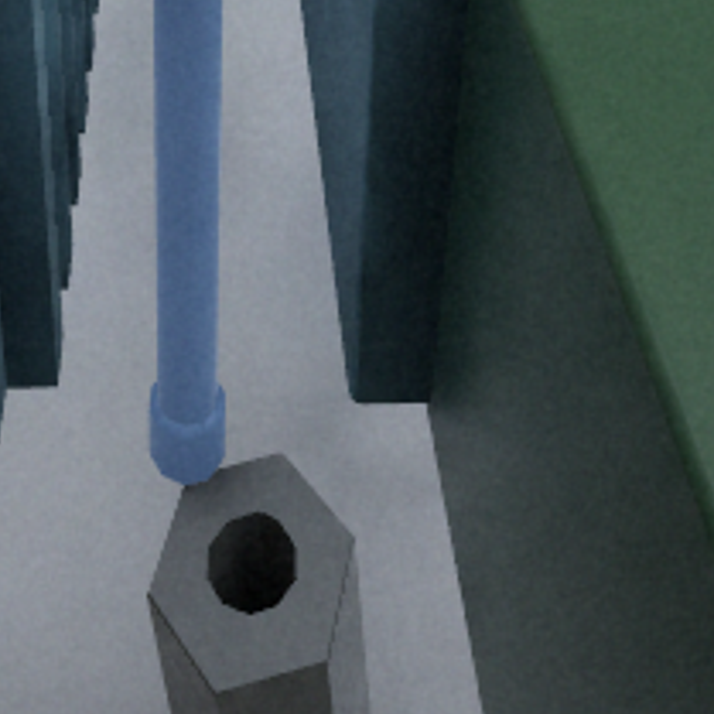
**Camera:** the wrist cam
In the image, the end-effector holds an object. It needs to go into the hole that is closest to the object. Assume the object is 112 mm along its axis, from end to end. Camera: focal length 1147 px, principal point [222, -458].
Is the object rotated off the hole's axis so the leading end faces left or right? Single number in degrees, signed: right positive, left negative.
-5

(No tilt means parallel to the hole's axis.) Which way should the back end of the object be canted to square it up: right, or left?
It should be canted left.

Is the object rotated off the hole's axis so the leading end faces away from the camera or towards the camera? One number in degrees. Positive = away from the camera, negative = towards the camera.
+1

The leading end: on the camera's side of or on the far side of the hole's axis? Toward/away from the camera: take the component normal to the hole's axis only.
far side

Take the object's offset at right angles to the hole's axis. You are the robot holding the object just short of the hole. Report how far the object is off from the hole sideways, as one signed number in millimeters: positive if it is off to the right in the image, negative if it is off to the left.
-4 mm

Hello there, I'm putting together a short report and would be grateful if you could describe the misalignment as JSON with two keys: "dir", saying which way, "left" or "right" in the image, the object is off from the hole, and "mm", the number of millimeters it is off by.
{"dir": "left", "mm": 4}
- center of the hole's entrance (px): [251, 562]
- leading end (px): [187, 450]
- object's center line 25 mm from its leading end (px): [184, 273]
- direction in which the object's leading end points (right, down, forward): [0.00, 0.93, 0.37]
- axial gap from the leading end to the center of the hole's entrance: 1 mm
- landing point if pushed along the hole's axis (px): [188, 456]
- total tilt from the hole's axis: 5 deg
